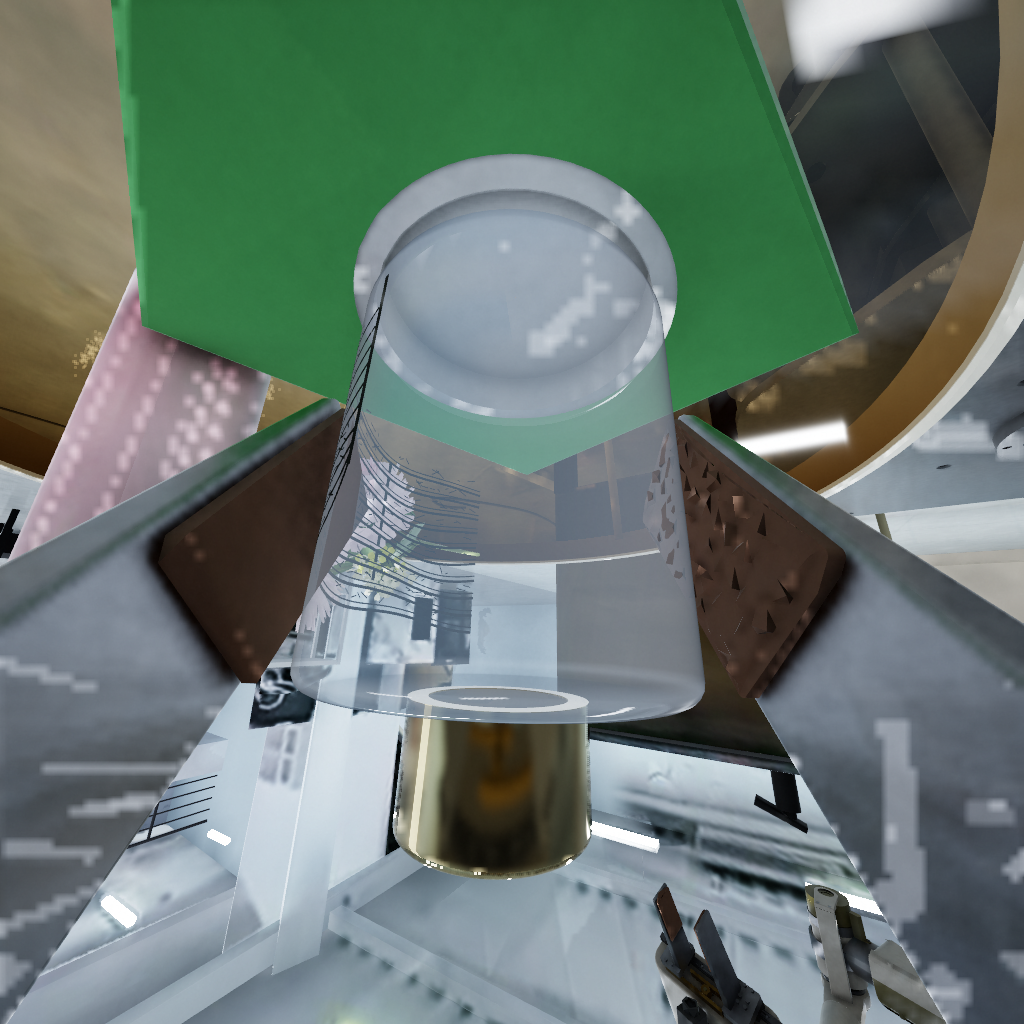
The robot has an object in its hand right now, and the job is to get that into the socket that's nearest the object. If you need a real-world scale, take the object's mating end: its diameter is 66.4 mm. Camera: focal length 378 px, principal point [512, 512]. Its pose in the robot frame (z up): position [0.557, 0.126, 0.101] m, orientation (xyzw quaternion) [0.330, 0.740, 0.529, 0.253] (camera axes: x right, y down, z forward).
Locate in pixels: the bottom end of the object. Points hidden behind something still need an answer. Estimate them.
[513, 350]

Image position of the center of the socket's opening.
[514, 335]

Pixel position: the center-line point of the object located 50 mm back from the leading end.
[504, 553]

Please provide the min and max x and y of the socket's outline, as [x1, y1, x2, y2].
[377, 188, 653, 410]

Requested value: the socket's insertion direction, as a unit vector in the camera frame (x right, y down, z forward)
[0.03, -0.95, 0.31]

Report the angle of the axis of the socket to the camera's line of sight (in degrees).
47°

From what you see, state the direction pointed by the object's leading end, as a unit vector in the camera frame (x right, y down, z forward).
[0.04, -0.94, 0.33]

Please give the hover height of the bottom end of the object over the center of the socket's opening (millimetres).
8.0 mm

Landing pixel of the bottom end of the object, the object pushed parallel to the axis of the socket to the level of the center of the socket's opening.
[514, 324]

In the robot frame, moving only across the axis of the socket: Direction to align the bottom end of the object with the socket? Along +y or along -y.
+y

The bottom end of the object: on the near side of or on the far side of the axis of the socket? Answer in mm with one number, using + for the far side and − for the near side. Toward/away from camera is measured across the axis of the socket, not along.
-3.8

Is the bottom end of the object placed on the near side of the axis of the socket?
yes

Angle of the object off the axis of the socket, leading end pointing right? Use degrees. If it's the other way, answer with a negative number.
1

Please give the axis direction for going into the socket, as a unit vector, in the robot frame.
[0.00, 0.00, -1.00]

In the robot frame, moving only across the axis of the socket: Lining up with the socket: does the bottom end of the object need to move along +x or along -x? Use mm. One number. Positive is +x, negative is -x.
2.9

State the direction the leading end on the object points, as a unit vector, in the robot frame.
[0.00, 0.02, -1.00]

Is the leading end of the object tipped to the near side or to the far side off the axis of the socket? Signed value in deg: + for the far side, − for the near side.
1

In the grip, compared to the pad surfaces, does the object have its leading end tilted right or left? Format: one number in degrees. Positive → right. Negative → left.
0
